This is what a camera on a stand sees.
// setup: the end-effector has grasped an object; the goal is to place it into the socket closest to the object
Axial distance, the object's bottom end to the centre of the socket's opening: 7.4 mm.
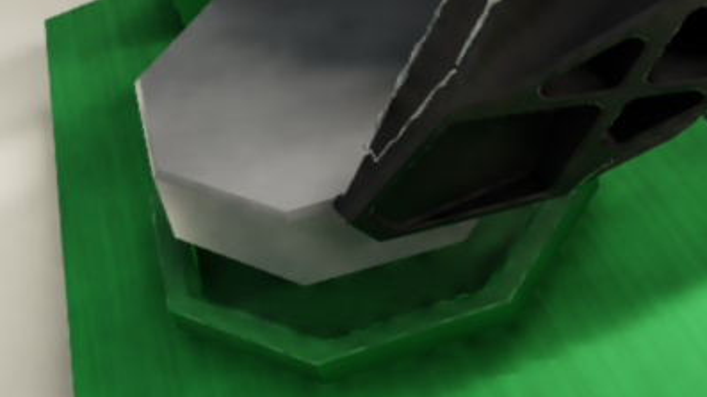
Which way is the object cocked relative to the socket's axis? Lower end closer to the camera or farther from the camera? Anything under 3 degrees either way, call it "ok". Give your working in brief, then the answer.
Lower end at [336, 143]
10 mm back along its center line: [323, 82]
If it were straight, that would be at [315, 82]
The difference has a component of 1.9 px closer to the camera
At about 5.11 px/mm, that's 1.9 / 5.11 = 0.4 mm
Its top leans asin(0.4 / 10) = 2° that way, so its lower end points farther from the camera
Answer: ok
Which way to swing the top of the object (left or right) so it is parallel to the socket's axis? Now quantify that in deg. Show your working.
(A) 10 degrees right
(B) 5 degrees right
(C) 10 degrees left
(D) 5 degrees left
Lower end at [336, 143]
10 mm back along its center line: [323, 82]
If it were straight, that would be at [315, 82]
The difference has a component of 7.5 px right
At about 8.56 px/mm, that's 7.5 / 8.56 = 0.9 mm
Its top leans asin(0.9 / 10) = 5° that way, so its lower end points left
Answer: D
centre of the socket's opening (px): [354, 180]
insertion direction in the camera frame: [0.36, 0.69, 0.63]
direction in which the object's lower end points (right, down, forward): [0.27, 0.69, 0.67]
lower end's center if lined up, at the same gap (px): [339, 138]
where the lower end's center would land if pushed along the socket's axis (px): [351, 184]
